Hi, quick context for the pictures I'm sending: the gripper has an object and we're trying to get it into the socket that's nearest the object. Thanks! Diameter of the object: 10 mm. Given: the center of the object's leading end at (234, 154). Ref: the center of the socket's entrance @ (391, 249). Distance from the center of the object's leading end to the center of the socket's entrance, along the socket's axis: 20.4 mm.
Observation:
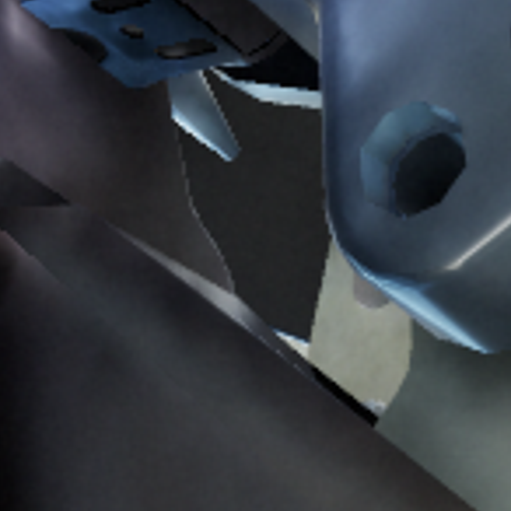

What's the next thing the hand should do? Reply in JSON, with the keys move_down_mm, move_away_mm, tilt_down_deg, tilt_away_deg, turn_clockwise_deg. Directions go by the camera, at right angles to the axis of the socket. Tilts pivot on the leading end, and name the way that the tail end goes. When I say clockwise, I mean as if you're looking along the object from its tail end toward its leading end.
{"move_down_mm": 0.8, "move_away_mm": -5.6, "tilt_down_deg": 20, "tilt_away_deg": 6, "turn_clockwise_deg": 0}
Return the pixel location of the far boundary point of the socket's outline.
(365, 235)
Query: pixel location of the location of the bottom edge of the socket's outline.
(361, 307)
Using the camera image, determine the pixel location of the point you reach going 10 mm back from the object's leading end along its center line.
(183, 94)
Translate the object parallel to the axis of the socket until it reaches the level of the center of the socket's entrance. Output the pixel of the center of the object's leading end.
(375, 232)
